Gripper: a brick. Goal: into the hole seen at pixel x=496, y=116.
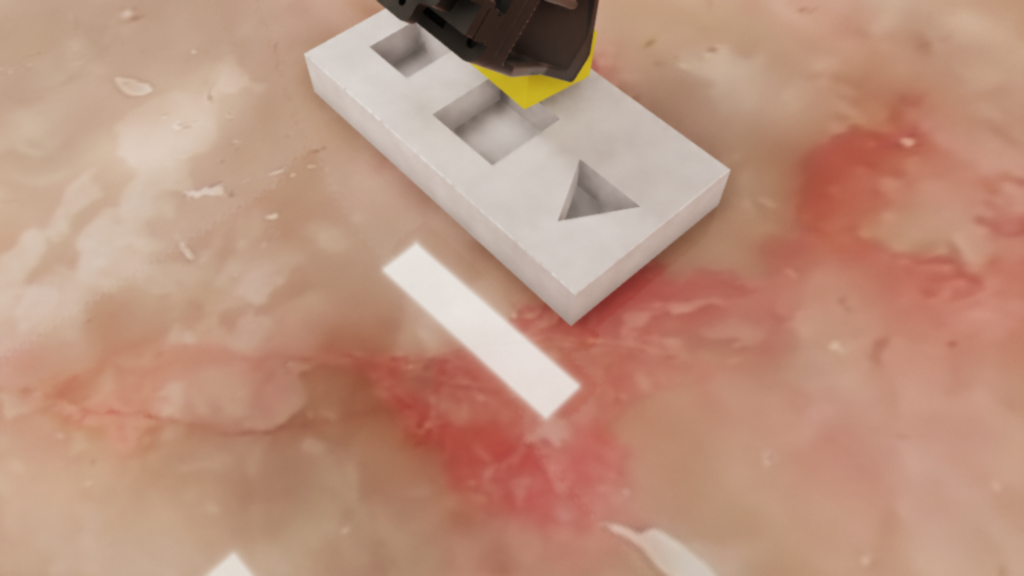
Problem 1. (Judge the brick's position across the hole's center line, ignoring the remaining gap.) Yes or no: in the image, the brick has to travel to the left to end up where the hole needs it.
Yes
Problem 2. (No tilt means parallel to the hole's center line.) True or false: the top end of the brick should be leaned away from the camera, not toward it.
False
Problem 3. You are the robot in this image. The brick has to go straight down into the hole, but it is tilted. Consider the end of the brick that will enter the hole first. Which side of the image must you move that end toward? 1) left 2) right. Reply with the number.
2
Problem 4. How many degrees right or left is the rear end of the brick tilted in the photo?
4° right.
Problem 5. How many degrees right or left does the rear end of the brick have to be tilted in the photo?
4° left.
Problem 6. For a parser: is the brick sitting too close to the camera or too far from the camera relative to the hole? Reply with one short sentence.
It is too far from the camera.
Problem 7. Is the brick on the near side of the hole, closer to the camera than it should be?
No
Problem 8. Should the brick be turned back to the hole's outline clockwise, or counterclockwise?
counterclockwise
